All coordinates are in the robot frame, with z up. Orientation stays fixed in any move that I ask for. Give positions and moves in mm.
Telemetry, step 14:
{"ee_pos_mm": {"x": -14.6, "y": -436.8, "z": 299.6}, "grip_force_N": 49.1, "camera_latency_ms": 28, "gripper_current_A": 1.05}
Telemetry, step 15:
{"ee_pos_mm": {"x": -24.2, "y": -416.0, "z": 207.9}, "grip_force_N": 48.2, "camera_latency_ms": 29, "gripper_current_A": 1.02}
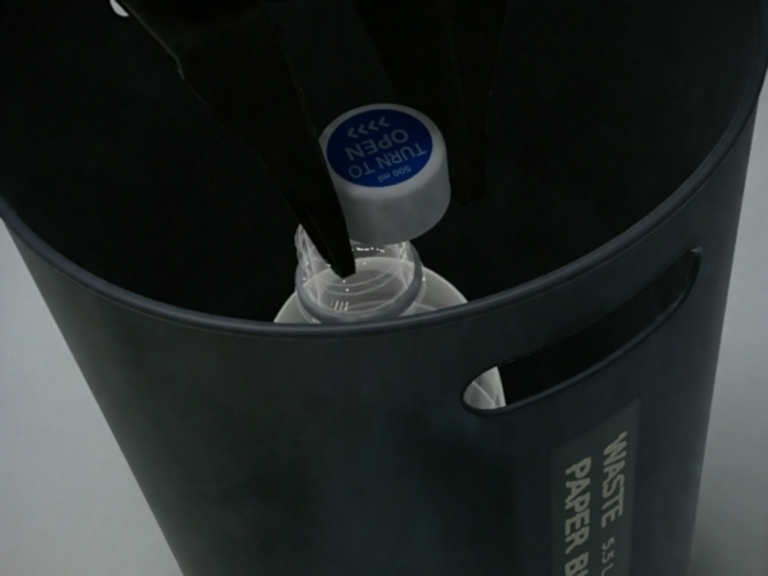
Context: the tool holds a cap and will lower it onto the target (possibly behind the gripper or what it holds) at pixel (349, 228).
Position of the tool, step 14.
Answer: {"x": -14.6, "y": -436.8, "z": 299.6}
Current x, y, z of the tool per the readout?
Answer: {"x": -24.2, "y": -416.0, "z": 207.9}
